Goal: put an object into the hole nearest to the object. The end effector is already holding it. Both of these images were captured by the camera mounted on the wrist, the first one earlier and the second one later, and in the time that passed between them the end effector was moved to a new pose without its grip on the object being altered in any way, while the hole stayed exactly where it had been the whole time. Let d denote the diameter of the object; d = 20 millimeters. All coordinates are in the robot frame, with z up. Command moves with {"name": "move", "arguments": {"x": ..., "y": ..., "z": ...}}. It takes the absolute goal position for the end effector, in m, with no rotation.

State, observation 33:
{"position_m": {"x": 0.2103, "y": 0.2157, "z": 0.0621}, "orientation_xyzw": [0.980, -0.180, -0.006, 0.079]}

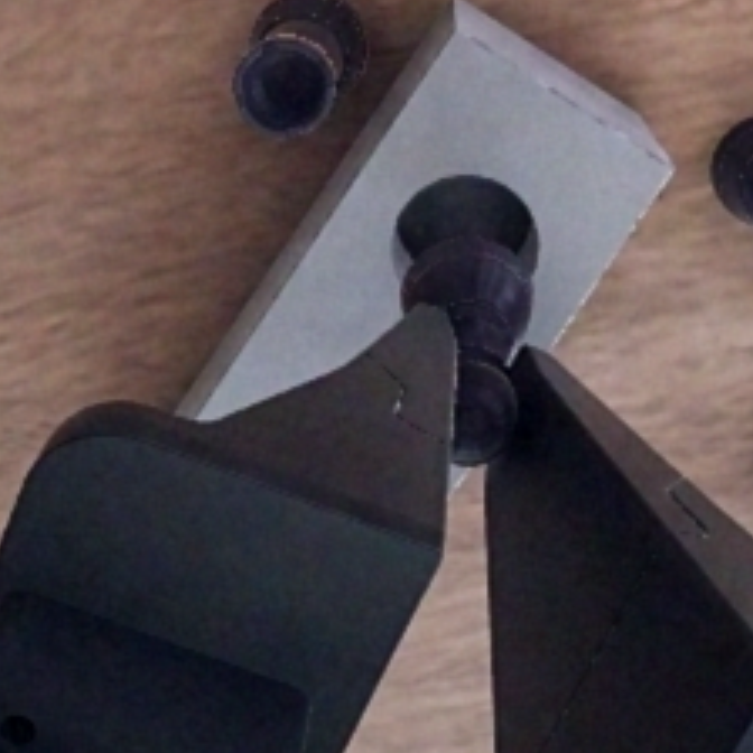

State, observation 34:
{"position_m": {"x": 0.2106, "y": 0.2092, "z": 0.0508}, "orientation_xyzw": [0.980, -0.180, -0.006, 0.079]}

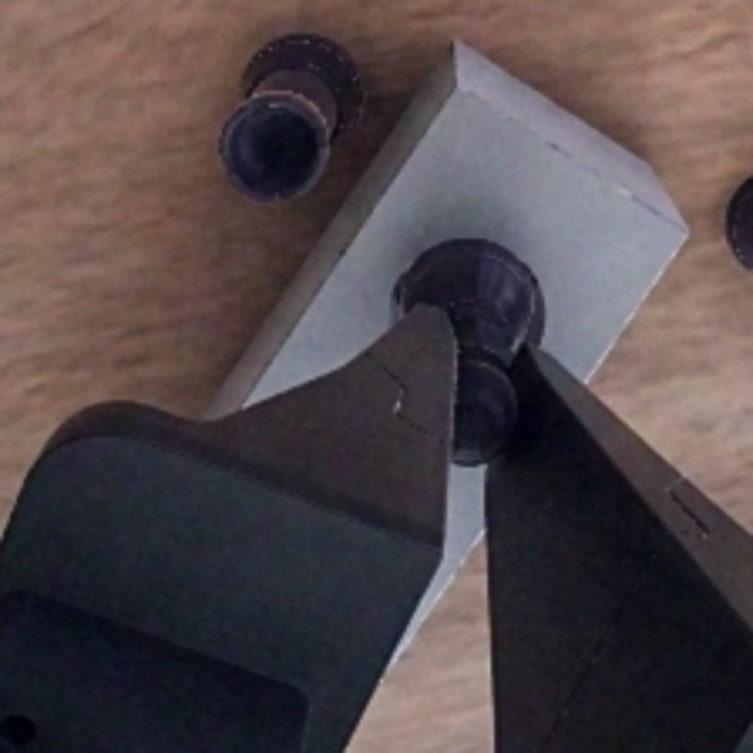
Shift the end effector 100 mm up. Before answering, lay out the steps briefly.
Now at {"x": 0.2106, "y": 0.2092, "z": 0.0508}
Move by {"x": 0.0000, "y": 0.0000, "z": 0.1000}
x: 0.2106 + 0.0000 = 0.2106
y: 0.2092 + 0.0000 = 0.2092
z: 0.0508 + 0.1000 = 0.1508
Answer: {"name": "move", "arguments": {"x": 0.2106, "y": 0.2092, "z": 0.1508}}
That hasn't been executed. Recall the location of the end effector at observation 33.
{"x": 0.2103, "y": 0.2157, "z": 0.0621}
